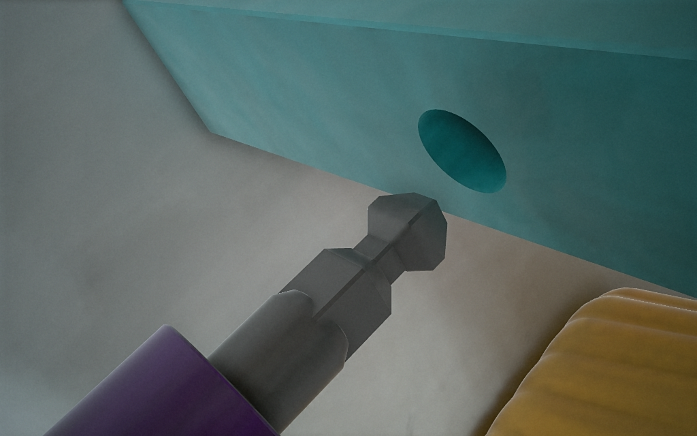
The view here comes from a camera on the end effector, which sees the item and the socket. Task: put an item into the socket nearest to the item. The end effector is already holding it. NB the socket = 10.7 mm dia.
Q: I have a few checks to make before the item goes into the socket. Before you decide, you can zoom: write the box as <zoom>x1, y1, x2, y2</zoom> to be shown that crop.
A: <zoom>230, 30, 630, 430</zoom>
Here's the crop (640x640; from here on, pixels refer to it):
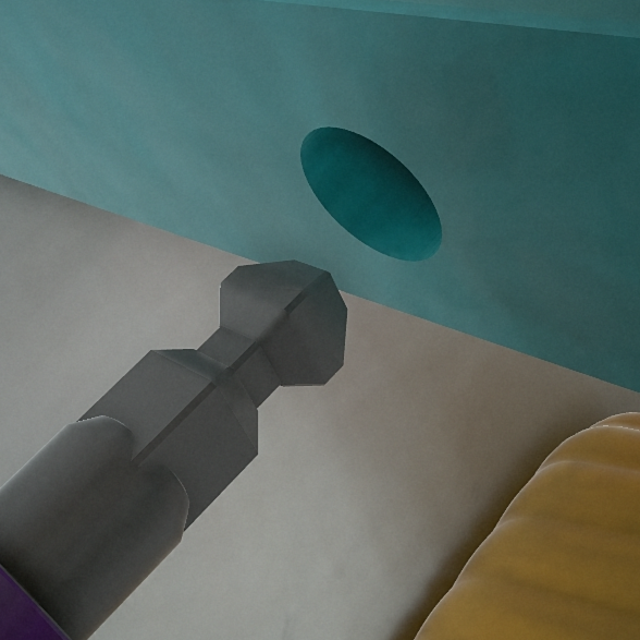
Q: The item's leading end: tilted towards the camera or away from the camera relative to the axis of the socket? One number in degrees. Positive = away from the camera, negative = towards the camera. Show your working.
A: Leading end at (323, 282)
20 mm back along its center line: (82, 523)
If it were straight, that would be at (93, 532)
The difference has a component of 1.4 px away from the camera
At about 2.71 px/mm, that's 1.4 / 2.71 = 0.5 mm
Its rear end leans asin(0.5 / 20) = 1° that way, so its leading end points towards the camera
Answer: -1
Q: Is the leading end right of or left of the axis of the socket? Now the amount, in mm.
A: 1.5 mm right
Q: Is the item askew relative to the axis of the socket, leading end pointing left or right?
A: Right
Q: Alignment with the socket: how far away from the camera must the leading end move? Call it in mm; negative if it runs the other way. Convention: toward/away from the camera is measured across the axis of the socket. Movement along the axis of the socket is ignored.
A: -0.3
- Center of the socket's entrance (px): (368, 196)
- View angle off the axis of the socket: 61°
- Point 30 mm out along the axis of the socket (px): (24, 564)
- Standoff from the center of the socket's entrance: 6.3 mm
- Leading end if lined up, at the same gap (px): (305, 264)
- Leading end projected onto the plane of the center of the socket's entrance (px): (385, 214)
